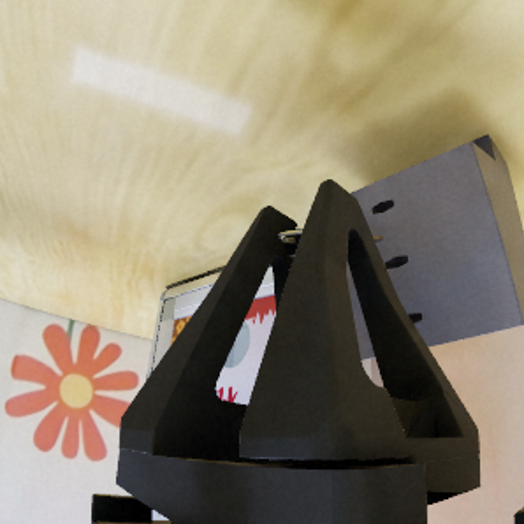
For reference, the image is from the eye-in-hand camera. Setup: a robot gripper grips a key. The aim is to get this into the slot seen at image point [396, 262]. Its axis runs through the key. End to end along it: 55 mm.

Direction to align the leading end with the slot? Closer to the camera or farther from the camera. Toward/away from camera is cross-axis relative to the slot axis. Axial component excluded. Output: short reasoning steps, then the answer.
Leading end at [381, 239], slot at [396, 262]
Gap along the axis ≈ 7.6 mm
Pushed straight in, it lands at [390, 240]
Its miss has a component of 6.8 px farther from the camera
Scale that way ≈ 2.31 px/mm
Offset = 6.8 / 2.31 = 2.9 mm
Answer: Closer
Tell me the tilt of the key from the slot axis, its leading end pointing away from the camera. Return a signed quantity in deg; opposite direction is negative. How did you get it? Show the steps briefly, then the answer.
If it were straight, the key would be seen about 30° from end-on
It's seen about 29° from end-on
Its back end leans 30 - 29 = 1° closer to the camera, so its leading end points farther from the camera
Answer: 1
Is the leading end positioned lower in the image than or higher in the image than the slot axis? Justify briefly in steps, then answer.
Leading end at [381, 239], slot at [396, 262]
Gap along the axis ≈ 7.6 mm
Pushed straight in, it lands at [390, 240]
Its miss has a component of 21.7 px up in the image
Scale that way ≈ 2.62 px/mm
Offset = 21.7 / 2.62 = 8.3 mm
Answer: Higher
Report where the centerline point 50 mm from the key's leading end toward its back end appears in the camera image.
[292, 240]
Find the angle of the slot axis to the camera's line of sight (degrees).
27 degrees
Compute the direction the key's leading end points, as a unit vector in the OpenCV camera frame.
[0.57, 0.03, 0.82]
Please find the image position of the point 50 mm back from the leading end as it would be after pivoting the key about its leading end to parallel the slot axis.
[291, 230]
